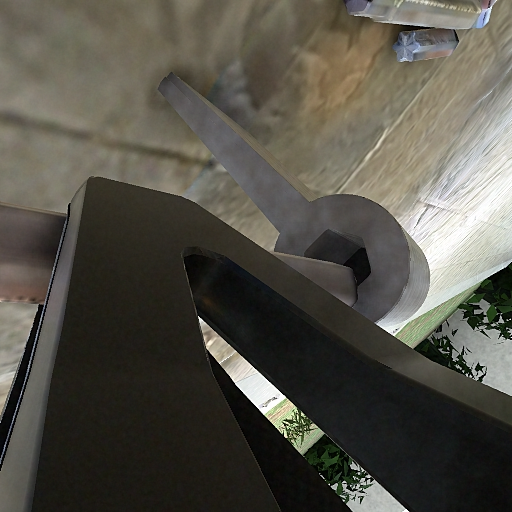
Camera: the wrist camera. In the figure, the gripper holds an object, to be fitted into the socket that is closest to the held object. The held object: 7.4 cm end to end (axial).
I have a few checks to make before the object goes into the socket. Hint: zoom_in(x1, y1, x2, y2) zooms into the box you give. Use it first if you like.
zoom_in(220, 190, 440, 410)
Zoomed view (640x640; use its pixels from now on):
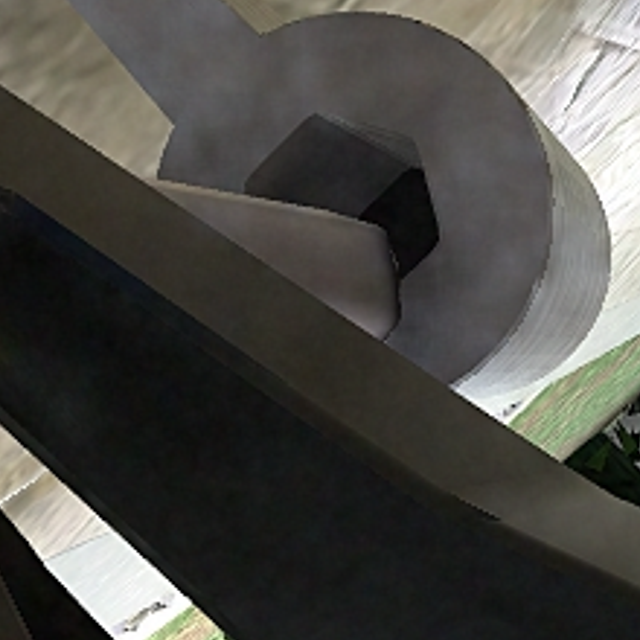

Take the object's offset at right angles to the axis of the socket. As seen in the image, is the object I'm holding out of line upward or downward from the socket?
downward

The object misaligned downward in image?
Yes

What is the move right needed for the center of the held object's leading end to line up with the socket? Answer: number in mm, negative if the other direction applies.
-1.0

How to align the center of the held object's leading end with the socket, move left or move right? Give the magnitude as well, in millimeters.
left, 1.0 mm

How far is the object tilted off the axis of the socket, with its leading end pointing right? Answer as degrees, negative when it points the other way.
23

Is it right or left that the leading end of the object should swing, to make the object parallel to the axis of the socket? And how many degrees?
left, 23 deg

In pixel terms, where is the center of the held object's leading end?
[340, 294]

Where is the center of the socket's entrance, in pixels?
[338, 211]

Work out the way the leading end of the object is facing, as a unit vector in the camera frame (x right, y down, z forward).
[0.73, 0.12, 0.67]

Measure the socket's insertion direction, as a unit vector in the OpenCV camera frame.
[0.41, 0.10, 0.91]

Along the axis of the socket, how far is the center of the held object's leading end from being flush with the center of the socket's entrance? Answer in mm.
3.8 mm
